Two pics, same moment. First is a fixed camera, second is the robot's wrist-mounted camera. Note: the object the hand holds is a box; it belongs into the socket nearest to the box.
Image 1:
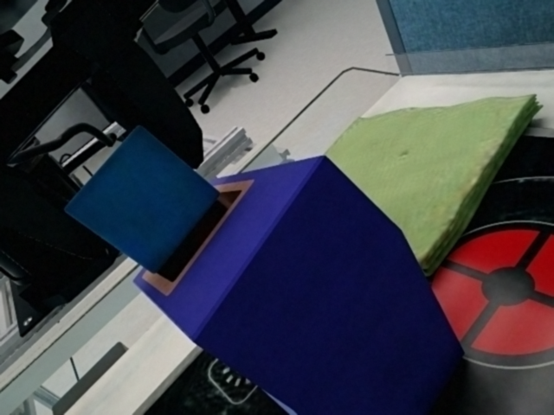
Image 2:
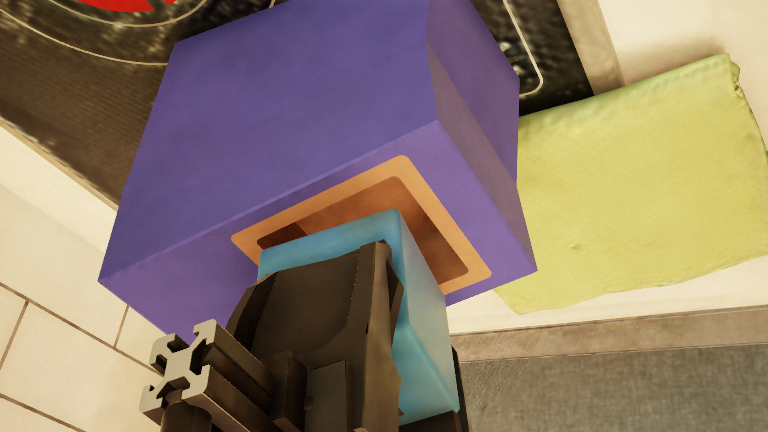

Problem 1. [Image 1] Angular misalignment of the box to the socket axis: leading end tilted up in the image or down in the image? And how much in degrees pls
0°
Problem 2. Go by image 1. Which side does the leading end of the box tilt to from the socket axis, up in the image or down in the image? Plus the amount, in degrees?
0°
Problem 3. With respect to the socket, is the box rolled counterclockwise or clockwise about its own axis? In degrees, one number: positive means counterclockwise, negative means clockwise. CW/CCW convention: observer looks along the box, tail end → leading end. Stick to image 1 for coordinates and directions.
-8
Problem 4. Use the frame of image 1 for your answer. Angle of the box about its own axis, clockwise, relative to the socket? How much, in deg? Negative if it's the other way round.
8
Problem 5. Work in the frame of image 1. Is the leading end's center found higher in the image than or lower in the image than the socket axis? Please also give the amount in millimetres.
0.9 mm lower
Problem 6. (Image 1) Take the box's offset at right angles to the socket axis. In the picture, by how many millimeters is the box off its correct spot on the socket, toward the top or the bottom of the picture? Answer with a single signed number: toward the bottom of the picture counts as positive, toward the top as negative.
+0.9 mm
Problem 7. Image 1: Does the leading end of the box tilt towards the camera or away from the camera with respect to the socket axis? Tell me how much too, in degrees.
0°
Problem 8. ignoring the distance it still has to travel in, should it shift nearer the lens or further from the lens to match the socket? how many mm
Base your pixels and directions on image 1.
further from the lens, 2.0 mm
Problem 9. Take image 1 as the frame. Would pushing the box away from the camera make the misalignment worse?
No
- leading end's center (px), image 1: (181, 226)
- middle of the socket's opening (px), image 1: (193, 232)
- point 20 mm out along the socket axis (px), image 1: (143, 193)
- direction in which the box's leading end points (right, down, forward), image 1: [0.71, 0.62, 0.34]
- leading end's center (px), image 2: (355, 273)
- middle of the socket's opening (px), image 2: (365, 256)
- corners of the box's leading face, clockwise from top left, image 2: (257, 248), (397, 204), (445, 296), (319, 331)
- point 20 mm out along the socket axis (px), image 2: (368, 330)
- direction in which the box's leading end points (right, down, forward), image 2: [-0.04, -0.69, 0.72]
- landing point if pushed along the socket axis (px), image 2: (354, 256)
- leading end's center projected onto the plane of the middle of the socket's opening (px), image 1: (192, 235)
